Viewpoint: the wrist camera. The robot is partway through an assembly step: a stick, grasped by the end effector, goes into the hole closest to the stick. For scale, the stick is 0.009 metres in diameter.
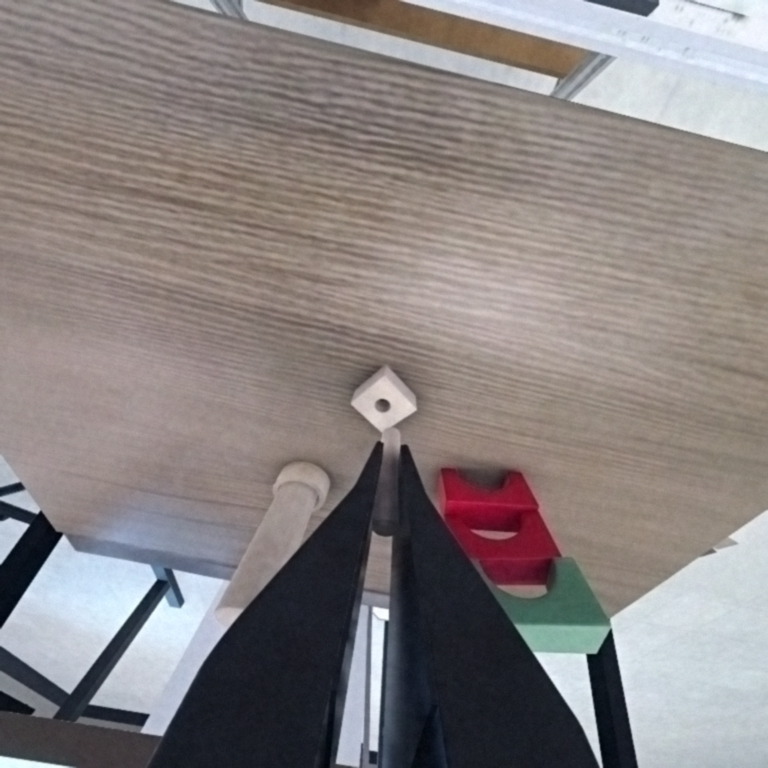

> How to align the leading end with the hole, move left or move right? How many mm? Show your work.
Leading end at (391, 434), hole at (382, 406)
Gap along the axis ≈ 28.0 mm
Pushed straight in, it lands at (393, 403)
Its miss has a component of 10.6 px right
Scale that way ≈ 1.66 px/mm
Offset = 10.6 / 1.66 = 6.4 mm
=> 6.4 mm left
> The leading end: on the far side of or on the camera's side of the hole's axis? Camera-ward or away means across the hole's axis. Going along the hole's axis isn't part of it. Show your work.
Leading end at (391, 434), hole at (382, 406)
Gap along the axis ≈ 28.0 mm
Pushed straight in, it lands at (393, 403)
Its miss has a component of 3.4 px towards the camera
Scale that way ≈ 1.41 px/mm
Offset = 3.4 / 1.41 = 2.4 mm
=> camera's side
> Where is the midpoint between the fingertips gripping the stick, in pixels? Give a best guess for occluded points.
(391, 454)
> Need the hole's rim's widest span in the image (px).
16
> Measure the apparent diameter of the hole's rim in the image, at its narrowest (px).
13
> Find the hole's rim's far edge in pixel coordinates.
(381, 412)
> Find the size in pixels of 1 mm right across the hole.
1.7
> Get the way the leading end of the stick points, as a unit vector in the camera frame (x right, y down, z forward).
[0.07, -0.45, 0.89]
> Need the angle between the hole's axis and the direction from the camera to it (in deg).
33
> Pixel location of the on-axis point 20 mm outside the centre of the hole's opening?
(379, 426)
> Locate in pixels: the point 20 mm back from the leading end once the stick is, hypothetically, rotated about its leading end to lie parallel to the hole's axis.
(389, 464)
